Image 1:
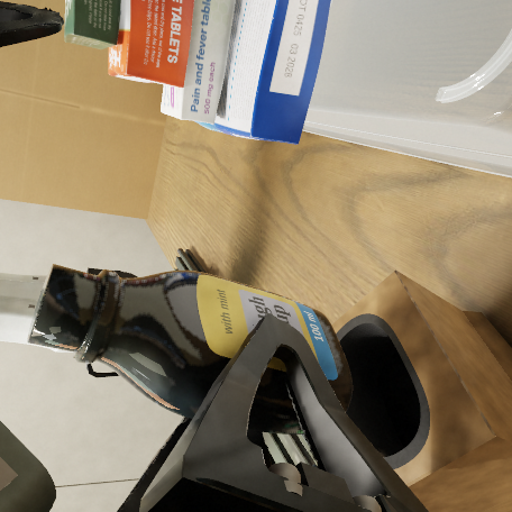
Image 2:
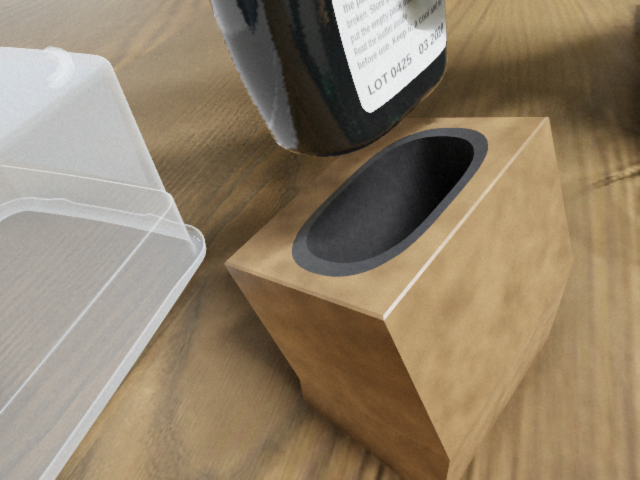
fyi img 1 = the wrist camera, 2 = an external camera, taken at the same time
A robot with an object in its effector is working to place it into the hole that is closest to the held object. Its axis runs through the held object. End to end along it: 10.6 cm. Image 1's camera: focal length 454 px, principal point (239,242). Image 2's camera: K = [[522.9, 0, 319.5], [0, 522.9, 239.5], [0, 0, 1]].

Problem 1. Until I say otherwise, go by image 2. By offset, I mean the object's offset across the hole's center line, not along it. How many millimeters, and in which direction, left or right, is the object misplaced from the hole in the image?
1.5 mm, right
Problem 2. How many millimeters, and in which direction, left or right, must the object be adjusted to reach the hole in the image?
1.5 mm, left
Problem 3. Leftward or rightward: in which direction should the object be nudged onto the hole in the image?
Leftward
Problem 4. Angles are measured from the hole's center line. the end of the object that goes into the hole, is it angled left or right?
left
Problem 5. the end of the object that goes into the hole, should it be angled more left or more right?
right
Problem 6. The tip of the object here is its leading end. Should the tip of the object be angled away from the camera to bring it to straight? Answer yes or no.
no
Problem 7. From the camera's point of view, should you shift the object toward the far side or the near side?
The far side
